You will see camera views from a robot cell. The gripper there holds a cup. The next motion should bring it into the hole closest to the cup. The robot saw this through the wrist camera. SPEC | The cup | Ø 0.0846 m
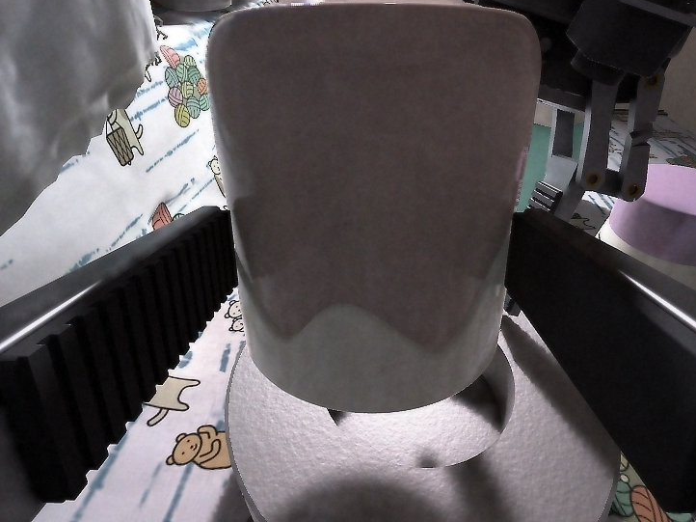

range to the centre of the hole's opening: 19.7 cm
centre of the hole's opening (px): (415, 368)
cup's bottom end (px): (371, 317)
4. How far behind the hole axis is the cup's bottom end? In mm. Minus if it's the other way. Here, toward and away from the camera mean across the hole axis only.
-21
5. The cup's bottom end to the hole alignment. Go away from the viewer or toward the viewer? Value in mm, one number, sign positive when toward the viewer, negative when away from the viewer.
-21
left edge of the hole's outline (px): (321, 360)
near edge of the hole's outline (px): (414, 467)
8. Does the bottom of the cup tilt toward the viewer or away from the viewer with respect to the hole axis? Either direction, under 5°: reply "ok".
toward
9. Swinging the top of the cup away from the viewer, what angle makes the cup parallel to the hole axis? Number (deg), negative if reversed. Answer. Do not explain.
-11
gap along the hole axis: 53 mm
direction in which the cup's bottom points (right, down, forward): [0.00, 0.91, 0.42]
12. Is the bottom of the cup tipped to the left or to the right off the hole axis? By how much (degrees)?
1° right
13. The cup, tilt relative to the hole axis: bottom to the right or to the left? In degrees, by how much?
1° right
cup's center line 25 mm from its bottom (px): (371, 253)
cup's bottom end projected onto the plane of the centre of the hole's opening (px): (371, 405)
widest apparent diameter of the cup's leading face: 250 px
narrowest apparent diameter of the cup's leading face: 152 px
